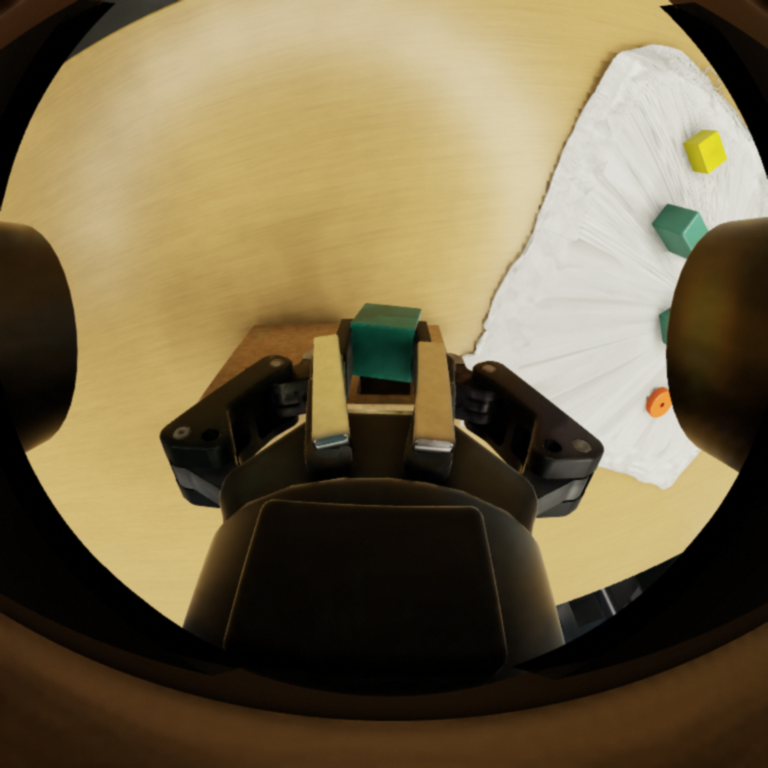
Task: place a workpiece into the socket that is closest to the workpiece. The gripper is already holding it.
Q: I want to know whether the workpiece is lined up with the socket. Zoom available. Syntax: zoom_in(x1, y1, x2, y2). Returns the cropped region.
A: zoom_in(320, 270, 490, 440)
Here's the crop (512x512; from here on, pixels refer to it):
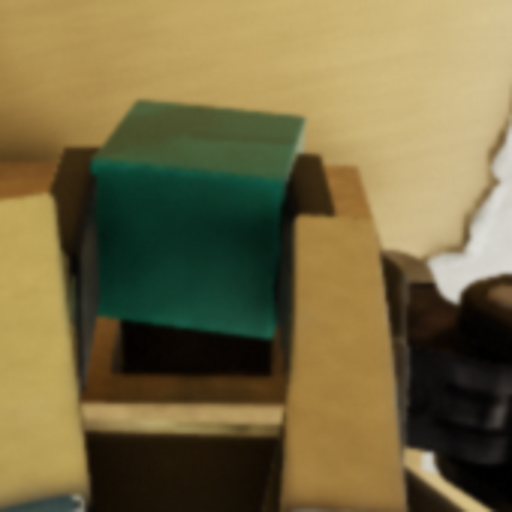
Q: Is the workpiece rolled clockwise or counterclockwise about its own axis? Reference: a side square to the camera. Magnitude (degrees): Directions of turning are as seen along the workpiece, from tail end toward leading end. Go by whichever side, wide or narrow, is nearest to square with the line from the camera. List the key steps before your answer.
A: Across its leading end, its midline runs from [115, 277] to [285, 298]
Square to the camera, that would run from [112, 285] to [285, 290]
So it's rolled about 11° clockwise
So: Clockwise, 11°
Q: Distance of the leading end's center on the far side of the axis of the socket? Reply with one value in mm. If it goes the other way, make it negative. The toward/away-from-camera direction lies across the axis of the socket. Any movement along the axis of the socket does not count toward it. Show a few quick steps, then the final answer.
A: Leading end at [199, 287], socket at [196, 334]
Gap along the axis ≈ 16.4 mm
Pushed straight in, it lands at [197, 370]
Its miss has a component of 36.8 px closer to the camera
Scale that way ≈ 2.91 px/mm
Offset = 36.8 / 2.91 = 12.6 mm
So: -12.6
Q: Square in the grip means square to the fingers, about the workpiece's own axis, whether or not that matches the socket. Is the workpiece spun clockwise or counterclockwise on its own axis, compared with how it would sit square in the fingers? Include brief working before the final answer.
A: Across its leading end, its midline runs from [115, 277] to [285, 298]
Square in the fingers, that would run from [112, 285] to [285, 290]
So it's rolled about 11° clockwise
So: Clockwise
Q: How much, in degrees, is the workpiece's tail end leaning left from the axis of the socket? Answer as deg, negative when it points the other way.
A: -1
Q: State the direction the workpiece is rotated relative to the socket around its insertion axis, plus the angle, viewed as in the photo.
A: clockwise, 12°
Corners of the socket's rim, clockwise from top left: [119, 296], [274, 297], [283, 376], [109, 374]
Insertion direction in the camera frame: [-0.01, 0.86, 0.52]
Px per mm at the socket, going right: 5.4
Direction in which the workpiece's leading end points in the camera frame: [-0.02, 0.84, 0.53]
